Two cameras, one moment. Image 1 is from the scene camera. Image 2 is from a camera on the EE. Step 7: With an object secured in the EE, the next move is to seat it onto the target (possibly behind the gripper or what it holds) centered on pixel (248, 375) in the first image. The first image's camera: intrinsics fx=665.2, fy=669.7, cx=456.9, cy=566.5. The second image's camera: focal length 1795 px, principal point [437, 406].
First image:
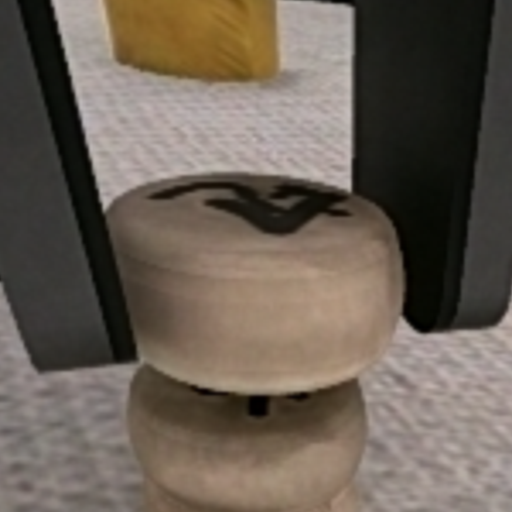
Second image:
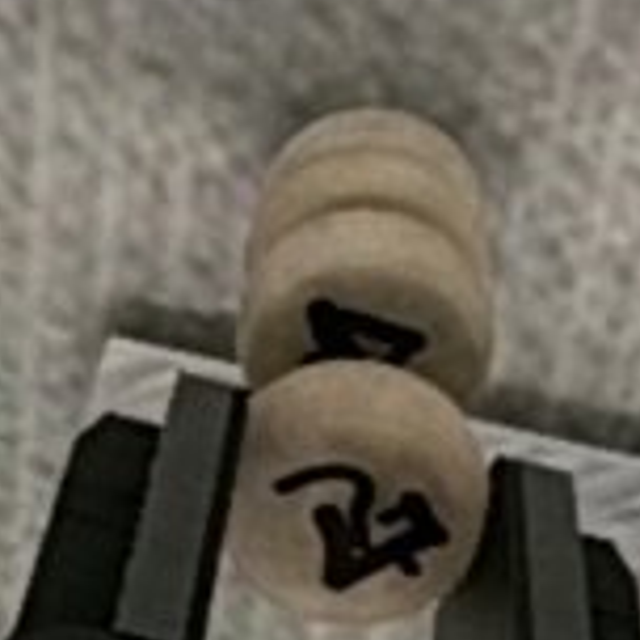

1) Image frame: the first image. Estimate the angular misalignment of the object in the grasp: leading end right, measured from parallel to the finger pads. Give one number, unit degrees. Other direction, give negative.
0
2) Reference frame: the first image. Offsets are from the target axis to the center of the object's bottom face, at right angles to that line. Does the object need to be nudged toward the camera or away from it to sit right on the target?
Away from it
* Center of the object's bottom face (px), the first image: [266, 338]
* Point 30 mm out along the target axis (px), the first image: [208, 5]
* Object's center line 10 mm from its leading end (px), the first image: [255, 223]
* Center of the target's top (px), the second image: [363, 370]
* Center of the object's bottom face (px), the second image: [354, 458]
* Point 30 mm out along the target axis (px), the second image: [346, 578]
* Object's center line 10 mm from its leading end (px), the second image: [349, 525]
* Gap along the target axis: 7 mm
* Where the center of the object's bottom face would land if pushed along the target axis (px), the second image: [358, 417]
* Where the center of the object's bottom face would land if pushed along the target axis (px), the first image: [271, 400]
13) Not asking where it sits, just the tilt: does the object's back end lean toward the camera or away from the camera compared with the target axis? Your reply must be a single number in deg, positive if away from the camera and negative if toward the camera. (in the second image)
-1
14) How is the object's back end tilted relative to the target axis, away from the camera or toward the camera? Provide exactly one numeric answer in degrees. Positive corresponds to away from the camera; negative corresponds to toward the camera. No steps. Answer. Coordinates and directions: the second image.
-1
